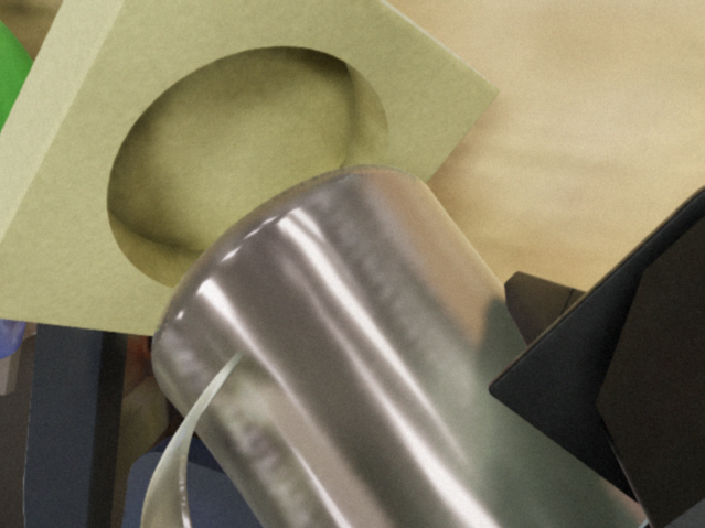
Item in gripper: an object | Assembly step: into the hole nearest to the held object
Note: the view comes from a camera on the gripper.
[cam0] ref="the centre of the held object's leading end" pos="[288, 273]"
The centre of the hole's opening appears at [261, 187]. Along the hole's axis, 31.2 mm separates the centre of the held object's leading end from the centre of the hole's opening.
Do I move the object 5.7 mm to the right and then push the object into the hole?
No. Tilt the object's back end 6° to the left and 13° toward the viewer, pivoting on its leading end. Then make that move, and guide it straight in.
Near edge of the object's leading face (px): [247, 204]
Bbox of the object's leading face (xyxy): [153, 161, 401, 367]
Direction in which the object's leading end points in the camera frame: [-0.59, -0.71, 0.39]
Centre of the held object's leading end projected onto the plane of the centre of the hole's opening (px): [242, 197]
